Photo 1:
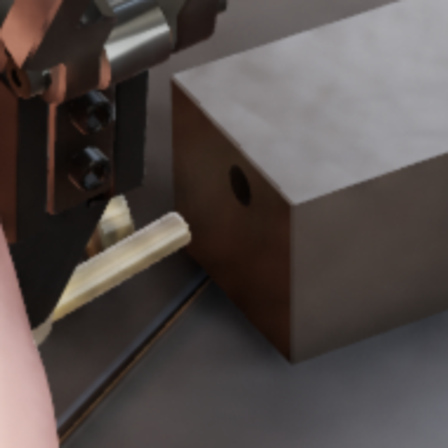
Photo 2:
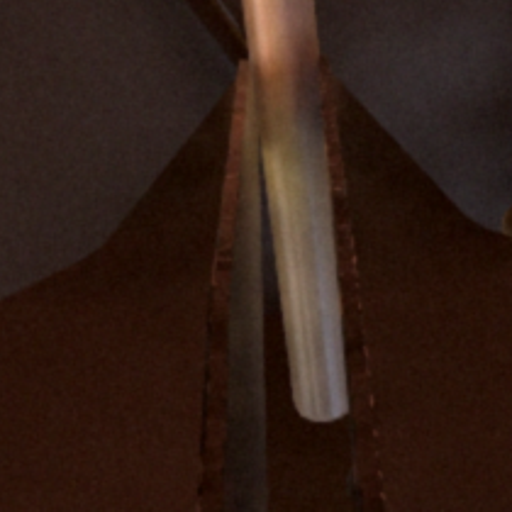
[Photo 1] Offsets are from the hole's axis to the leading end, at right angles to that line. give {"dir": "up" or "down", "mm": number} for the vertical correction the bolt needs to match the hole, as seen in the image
{"dir": "up", "mm": 3}

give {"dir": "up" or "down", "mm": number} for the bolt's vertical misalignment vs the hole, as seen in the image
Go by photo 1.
{"dir": "down", "mm": 3}

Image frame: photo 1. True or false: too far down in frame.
True

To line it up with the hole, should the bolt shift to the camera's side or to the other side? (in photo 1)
the other side

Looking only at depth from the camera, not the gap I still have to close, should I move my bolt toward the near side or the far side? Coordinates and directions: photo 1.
Toward the far side.

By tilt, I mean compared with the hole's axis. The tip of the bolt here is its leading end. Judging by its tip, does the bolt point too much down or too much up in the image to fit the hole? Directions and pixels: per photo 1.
up

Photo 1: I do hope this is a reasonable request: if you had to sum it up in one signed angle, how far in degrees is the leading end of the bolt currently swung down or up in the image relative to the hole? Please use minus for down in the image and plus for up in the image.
+10.5°
